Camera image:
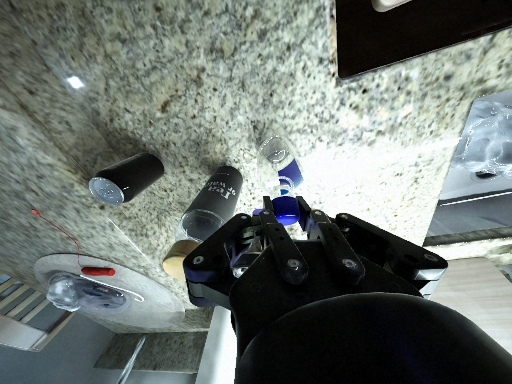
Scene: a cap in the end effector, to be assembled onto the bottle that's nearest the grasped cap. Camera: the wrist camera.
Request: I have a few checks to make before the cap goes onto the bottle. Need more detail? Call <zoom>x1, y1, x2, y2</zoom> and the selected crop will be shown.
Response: <zoom>220, 160, 320, 260</zoom>
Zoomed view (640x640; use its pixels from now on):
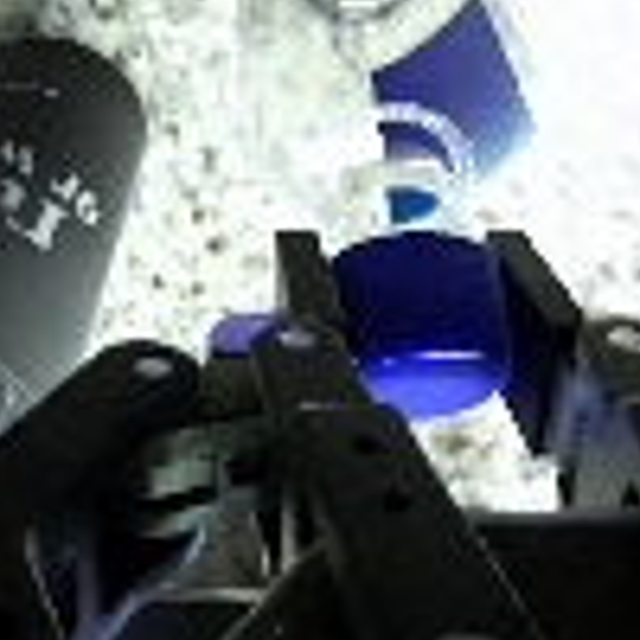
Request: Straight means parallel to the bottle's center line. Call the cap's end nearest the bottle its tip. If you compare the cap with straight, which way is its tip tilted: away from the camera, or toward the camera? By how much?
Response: Toward the camera, 24 degrees
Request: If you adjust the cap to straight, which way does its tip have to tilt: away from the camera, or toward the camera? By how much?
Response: Away from the camera, 24 degrees
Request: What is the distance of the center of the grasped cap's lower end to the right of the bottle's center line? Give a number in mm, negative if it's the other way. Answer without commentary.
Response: 0
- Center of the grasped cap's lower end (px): (404, 279)
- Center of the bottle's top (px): (399, 239)
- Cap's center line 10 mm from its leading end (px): (411, 334)
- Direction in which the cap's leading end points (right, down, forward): [-0.01, -0.82, 0.57]
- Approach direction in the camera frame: [0.07, -0.52, 0.85]
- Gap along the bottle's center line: 14 mm
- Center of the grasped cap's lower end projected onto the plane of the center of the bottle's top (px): (397, 231)
